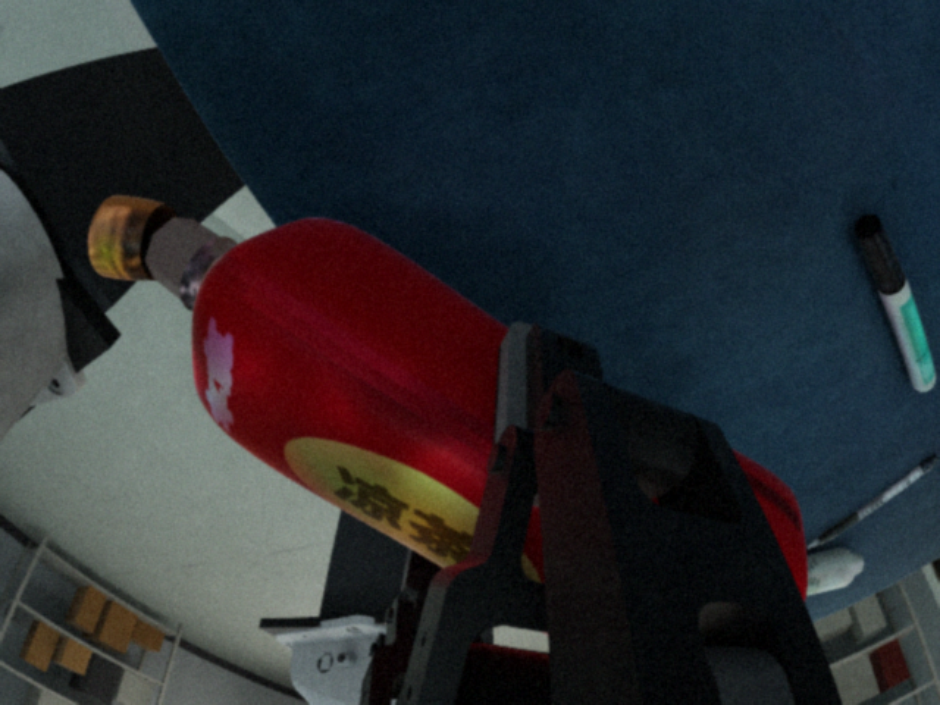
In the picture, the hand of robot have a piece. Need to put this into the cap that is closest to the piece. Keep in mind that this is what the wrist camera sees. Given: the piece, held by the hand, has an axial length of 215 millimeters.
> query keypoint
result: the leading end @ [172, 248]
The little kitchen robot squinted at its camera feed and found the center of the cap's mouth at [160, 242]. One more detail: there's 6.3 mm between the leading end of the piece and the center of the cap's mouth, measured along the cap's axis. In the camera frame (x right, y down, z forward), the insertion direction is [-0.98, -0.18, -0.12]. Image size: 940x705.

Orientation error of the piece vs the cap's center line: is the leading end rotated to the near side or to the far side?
far side
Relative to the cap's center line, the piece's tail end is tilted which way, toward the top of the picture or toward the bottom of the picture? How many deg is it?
18° down
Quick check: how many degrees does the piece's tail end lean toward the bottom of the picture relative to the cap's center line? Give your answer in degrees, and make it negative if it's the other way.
+18
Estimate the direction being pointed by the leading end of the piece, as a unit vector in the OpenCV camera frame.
[-0.85, -0.51, 0.13]
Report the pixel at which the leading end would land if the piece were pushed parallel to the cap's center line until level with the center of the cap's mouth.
[158, 246]
